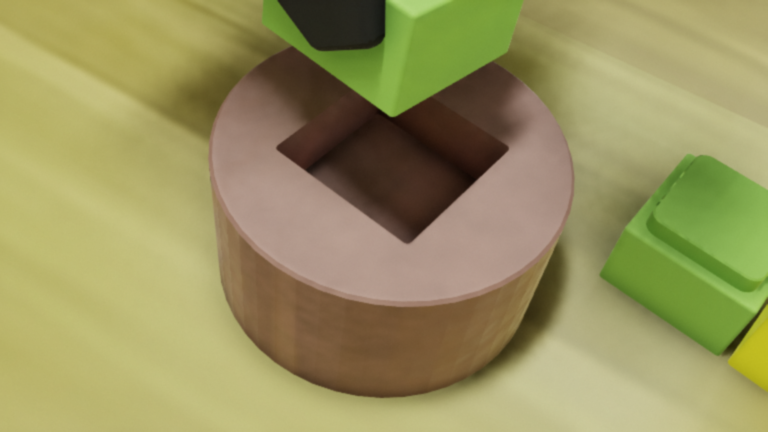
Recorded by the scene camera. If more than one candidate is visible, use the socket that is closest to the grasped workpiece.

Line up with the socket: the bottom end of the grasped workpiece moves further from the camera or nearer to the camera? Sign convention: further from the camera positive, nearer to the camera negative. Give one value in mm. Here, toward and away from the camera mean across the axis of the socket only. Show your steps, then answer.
Lower end at (386, 38), socket at (394, 148)
Gap along the axis ≈ 24.6 mm
Pushed straight in, it lands at (374, 133)
Its miss has a component of 11.5 px further from the camera
Scale that way ≈ 3.65 px/mm
Offset = 11.5 / 3.65 = 3.2 mm
Answer: -3.2
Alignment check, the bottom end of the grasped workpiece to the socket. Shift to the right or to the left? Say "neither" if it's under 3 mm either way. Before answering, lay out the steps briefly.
Lower end at (386, 38), socket at (394, 148)
Gap along the axis ≈ 24.6 mm
Pushed straight in, it lands at (374, 133)
Its miss has a component of 22.6 px to the left
Scale that way ≈ 5.0 px/mm
Offset = 22.6 / 5.0 = 4.5 mm
Answer: Right
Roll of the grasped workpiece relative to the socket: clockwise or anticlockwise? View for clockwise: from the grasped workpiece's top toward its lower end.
Clockwise
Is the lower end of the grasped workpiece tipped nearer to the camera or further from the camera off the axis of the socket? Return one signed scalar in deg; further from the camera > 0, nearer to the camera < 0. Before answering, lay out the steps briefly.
If it were straight, the grasped workpiece would be seen about 50° from end-on
It's seen about 56° from end-on
Its top leans 56 - 50 = 6° further from the camera, so its lower end points nearer to the camera
Answer: -6
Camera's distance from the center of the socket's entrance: 16.5 cm
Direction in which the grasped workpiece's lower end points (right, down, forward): [-0.16, 0.68, 0.71]
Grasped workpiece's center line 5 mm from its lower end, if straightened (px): (389, 15)
